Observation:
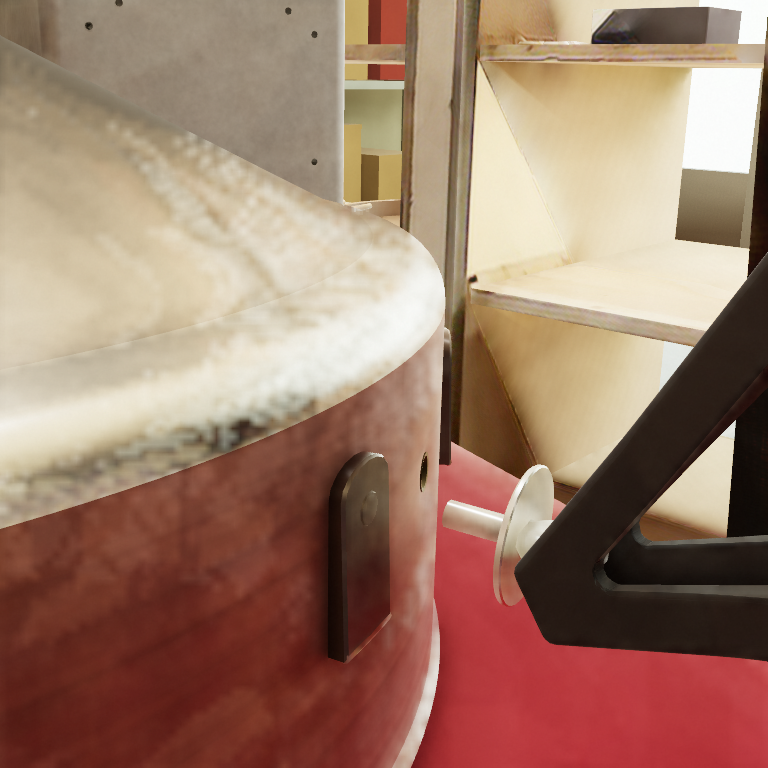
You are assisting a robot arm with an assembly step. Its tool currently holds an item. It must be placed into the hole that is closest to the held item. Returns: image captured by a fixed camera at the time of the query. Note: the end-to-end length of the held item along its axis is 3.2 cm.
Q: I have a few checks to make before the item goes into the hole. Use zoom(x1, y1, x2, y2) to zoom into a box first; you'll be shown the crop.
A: zoom(410, 420, 600, 610)
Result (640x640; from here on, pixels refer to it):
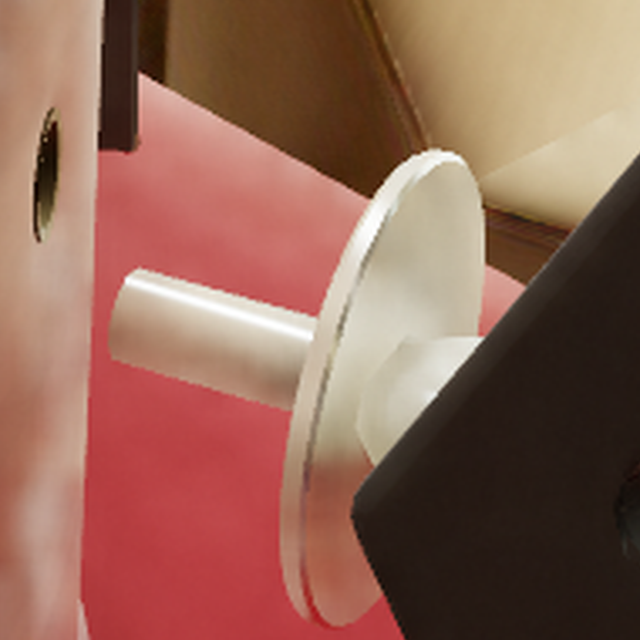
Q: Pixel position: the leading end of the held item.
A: (129, 315)
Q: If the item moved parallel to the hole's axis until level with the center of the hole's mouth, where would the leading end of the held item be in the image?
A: (42, 305)
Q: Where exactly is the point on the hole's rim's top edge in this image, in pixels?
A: (57, 121)
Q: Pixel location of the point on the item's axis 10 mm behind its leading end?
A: (288, 360)
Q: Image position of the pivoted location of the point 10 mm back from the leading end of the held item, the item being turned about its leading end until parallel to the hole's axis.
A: (301, 333)
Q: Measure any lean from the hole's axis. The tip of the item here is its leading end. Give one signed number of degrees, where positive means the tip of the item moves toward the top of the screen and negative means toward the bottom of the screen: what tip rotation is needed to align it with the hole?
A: -9
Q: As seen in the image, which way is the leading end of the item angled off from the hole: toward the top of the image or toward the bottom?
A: top
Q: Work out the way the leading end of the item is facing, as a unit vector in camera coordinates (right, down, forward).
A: [-0.87, -0.20, 0.44]
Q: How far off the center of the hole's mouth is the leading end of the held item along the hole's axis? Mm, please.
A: 5.1 mm
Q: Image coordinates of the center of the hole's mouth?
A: (51, 175)
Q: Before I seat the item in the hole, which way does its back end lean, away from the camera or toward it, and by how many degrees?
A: Toward the camera, by 14 degrees.
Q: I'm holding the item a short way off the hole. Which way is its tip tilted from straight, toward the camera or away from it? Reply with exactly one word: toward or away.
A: away
